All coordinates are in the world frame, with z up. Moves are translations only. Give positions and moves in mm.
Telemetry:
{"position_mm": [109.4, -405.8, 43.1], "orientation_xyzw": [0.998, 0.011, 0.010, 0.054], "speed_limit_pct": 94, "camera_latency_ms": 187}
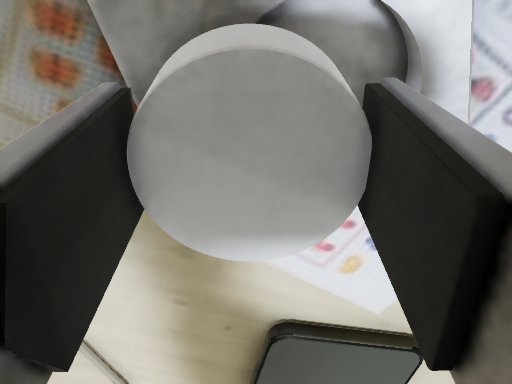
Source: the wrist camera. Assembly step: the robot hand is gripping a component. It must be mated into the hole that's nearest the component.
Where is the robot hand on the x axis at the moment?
109.4 mm

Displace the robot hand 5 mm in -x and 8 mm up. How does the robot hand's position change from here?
[-5.0, 0.0, 8.0]
